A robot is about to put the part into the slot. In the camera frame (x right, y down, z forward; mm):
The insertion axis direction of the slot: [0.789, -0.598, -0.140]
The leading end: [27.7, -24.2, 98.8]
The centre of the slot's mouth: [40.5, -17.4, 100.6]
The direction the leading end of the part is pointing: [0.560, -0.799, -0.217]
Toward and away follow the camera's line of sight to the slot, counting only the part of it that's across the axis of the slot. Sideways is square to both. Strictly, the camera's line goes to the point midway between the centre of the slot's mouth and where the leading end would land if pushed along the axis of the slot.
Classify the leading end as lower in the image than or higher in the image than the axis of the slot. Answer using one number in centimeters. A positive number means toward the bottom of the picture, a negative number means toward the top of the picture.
-1.31
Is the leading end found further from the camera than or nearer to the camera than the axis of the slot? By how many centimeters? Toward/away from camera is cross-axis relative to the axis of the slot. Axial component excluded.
Nearer, 0.31 cm
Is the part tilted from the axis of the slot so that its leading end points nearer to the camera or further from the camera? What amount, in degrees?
Nearer, 6 deg
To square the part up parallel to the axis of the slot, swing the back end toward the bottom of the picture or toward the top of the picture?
Up
